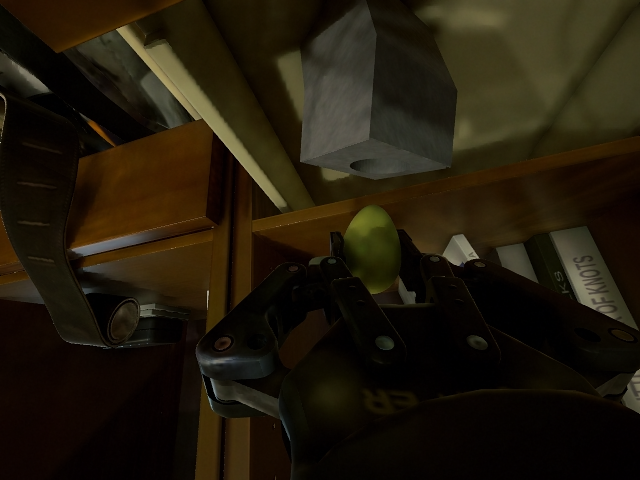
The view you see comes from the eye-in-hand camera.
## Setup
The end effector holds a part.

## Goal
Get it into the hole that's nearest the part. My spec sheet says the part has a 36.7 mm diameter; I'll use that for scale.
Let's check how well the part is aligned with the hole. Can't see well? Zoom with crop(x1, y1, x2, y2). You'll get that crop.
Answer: crop(290, 120, 500, 330)
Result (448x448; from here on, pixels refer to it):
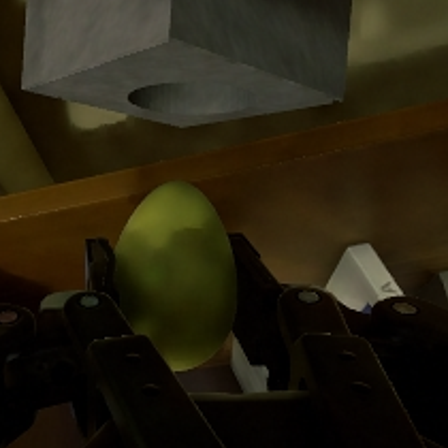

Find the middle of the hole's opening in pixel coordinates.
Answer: (191,100)

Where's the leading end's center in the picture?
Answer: (177,181)

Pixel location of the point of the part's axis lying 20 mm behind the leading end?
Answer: (173,251)

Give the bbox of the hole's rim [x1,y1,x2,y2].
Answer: [127, 82, 258, 114]

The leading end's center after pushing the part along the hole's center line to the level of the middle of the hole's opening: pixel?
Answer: (184,87)

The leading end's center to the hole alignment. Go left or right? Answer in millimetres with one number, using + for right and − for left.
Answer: 2.1

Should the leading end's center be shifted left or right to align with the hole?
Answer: right

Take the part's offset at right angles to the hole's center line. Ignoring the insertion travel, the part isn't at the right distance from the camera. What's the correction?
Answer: Move it farther from the camera.

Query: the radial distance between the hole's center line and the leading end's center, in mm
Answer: 14.6 mm
